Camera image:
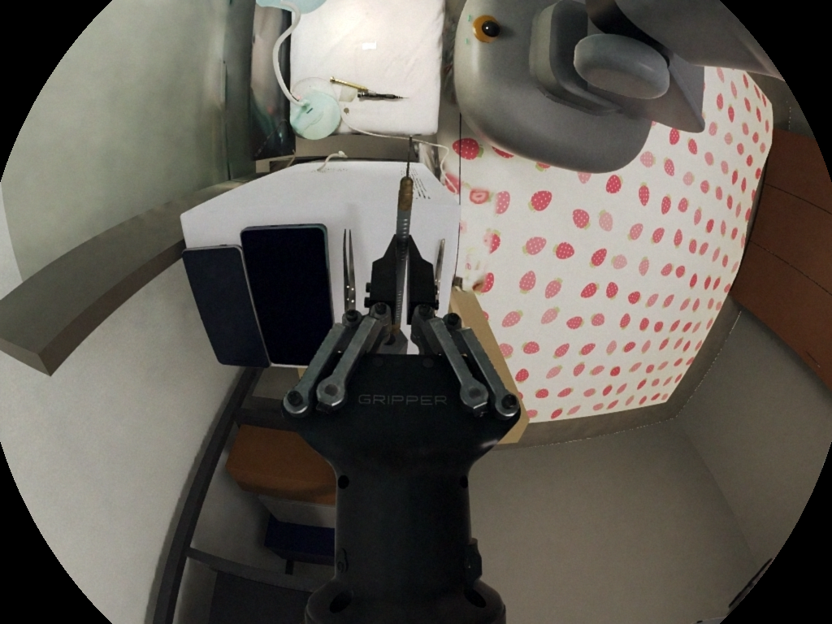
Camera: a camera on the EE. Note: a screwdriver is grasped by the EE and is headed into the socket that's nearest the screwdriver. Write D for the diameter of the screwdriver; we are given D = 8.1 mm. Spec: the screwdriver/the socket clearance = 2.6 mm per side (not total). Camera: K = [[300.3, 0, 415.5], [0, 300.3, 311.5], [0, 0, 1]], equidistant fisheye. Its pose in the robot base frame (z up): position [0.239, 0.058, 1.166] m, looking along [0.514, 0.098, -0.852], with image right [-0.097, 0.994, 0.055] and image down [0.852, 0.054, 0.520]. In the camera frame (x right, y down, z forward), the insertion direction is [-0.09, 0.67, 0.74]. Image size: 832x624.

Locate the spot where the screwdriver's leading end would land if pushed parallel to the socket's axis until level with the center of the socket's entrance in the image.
(395, 335)
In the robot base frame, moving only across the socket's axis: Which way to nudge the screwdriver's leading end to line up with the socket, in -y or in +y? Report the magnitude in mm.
6.2 mm -y
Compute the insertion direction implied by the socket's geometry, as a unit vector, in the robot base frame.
[0.96, 0.02, -0.29]
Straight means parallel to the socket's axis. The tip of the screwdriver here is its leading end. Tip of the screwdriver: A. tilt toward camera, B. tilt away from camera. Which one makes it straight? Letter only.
A
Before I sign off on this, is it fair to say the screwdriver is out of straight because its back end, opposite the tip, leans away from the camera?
No
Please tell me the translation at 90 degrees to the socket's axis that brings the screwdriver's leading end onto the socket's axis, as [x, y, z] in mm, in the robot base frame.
[1.3, -6.2, 3.9]
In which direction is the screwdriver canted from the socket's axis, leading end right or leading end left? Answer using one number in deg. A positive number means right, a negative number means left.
0
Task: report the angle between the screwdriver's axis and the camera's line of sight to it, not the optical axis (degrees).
36
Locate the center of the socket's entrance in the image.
(387, 339)
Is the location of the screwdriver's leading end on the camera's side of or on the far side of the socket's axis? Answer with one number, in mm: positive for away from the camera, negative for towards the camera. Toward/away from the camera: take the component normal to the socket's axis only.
4.1
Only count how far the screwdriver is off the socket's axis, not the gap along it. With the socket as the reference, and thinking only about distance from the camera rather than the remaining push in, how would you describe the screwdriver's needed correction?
Closer to the camera
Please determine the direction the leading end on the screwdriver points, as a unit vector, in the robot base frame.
[0.94, 0.02, -0.33]
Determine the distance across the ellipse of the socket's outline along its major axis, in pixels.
16
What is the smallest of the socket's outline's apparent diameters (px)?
12
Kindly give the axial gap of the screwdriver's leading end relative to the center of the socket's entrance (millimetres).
4.8
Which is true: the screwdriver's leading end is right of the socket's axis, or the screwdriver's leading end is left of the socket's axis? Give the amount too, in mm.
6.2 mm right
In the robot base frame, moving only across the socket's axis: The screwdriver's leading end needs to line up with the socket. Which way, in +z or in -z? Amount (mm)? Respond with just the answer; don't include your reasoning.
3.9 mm +z
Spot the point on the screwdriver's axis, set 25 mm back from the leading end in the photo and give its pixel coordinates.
(396, 313)
